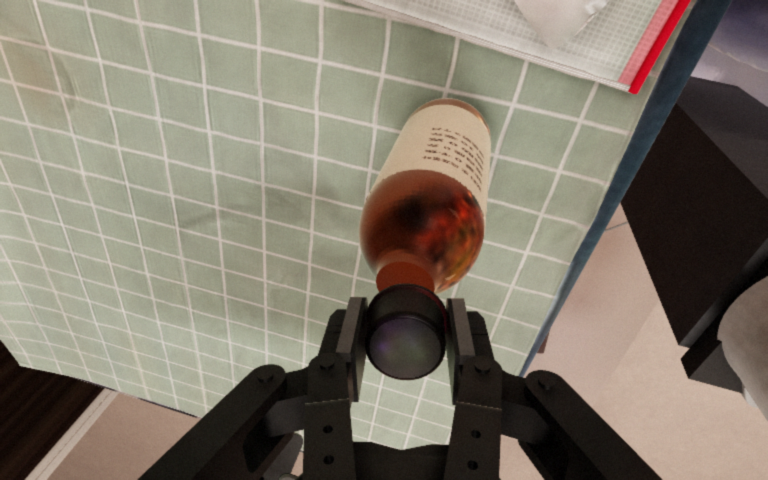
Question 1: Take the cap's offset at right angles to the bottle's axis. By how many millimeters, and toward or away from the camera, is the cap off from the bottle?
3 mm away from the camera.

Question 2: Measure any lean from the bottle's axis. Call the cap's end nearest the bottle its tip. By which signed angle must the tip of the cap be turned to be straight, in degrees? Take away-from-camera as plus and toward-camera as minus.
-14.4°

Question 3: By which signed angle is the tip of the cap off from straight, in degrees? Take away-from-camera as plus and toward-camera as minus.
+14.4°

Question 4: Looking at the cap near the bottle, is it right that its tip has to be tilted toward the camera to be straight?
Yes

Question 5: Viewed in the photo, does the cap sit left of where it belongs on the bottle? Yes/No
No

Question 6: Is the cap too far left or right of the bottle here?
right

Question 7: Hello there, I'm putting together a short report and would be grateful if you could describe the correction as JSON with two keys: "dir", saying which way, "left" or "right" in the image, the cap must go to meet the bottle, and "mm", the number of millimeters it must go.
{"dir": "left", "mm": 5}

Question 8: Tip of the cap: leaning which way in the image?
Left

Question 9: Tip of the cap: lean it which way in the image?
Right
